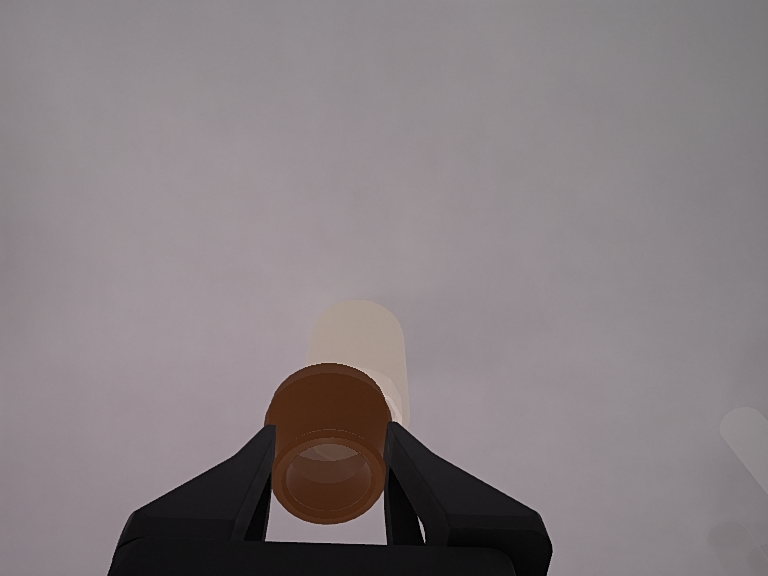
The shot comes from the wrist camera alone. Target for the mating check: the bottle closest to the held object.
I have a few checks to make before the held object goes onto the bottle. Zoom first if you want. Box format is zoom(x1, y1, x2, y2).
zoom(230, 280, 470, 520)
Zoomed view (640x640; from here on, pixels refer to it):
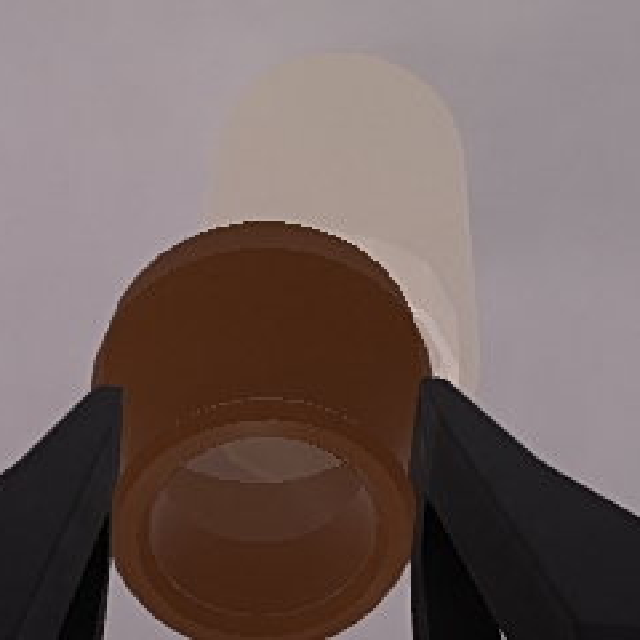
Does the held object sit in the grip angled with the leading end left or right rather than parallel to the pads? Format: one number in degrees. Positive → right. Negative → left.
-1
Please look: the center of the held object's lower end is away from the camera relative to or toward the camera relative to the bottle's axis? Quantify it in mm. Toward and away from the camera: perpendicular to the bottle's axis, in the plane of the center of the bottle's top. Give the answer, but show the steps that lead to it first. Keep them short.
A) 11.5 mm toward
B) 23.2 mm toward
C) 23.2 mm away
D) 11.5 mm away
Leading end at [263, 356], bottle at [327, 389]
Gap along the axis ≈ 10.5 mm
Pushed straight on, it lands at [268, 310]
Its miss has a component of 74.4 px toward the camera
Scale that way ≈ 6.49 px/mm
Offset = 74.4 / 6.49 = 11.5 mm
So: A
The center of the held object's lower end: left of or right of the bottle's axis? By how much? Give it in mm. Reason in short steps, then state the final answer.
Leading end at [263, 356], bottle at [327, 389]
Gap along the axis ≈ 10.5 mm
Pushed straight on, it lands at [268, 310]
Its miss has a component of 65.4 px left
Scale that way ≈ 7.68 px/mm
Offset = 65.4 / 7.68 = 8.5 mm
So: Left, 8.5 mm
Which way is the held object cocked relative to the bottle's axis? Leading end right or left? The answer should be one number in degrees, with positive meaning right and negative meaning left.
-4
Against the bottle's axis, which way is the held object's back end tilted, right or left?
Right
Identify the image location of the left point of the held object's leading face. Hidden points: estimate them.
[105, 351]
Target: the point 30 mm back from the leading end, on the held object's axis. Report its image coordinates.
[263, 515]
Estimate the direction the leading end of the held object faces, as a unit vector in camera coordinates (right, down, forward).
[-0.08, -0.41, 0.91]
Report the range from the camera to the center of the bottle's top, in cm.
24.4 cm
